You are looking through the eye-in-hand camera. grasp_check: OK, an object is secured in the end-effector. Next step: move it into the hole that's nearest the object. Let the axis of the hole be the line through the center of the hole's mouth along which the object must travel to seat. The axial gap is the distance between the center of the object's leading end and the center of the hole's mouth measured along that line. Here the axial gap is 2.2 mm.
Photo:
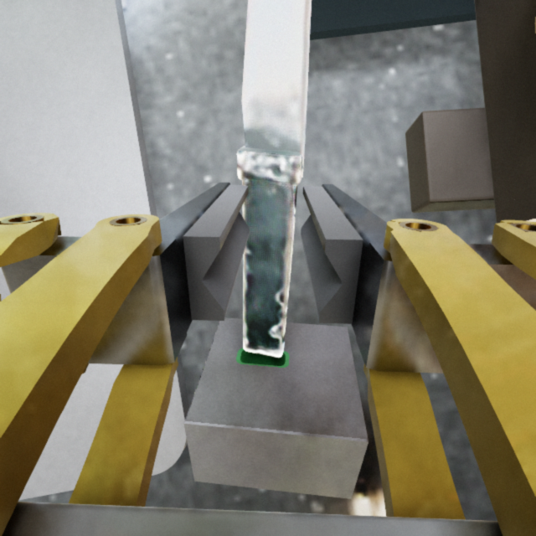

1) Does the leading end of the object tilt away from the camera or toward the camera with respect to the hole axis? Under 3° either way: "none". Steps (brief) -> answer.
If it were straight, the object would be seen about 45° from end-on
It's seen about 46° from end-on
Its back end leans 46 - 45 = 1° away from the camera, so its leading end points toward the camera
Answer: none
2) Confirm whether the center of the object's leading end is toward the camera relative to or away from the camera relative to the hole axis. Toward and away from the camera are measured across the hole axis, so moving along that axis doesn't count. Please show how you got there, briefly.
Leading end at [263, 351], hole at [263, 357]
Gap along the axis ≈ 2.2 mm
Pushed straight in, it lands at [263, 354]
Its miss has a component of 2.8 px away from the camera
Scale that way ≈ 1.39 px/mm
Offset = 2.8 / 1.39 = 2.0 mm
Answer: Away
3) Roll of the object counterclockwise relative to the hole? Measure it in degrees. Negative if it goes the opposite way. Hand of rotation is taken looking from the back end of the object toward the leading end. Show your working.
Across its leading end, its midline runs from [244, 347] to [282, 355]
Matched to the hole, that would run from [244, 349] to [283, 353]
So it's rolled about 8° clockwise
Answer: -8
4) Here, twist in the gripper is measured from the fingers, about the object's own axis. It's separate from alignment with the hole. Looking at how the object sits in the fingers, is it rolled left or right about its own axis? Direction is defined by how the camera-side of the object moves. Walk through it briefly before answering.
Across its leading end, its midline runs from [244, 347] to [282, 355]
Square in the fingers, that would run from [243, 350] to [283, 352]
So it's rolled about 11° left
Answer: Left
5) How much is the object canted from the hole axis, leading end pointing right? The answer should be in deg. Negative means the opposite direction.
-1
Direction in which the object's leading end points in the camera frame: [-0.03, 0.87, 0.49]
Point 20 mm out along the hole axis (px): [263, 328]
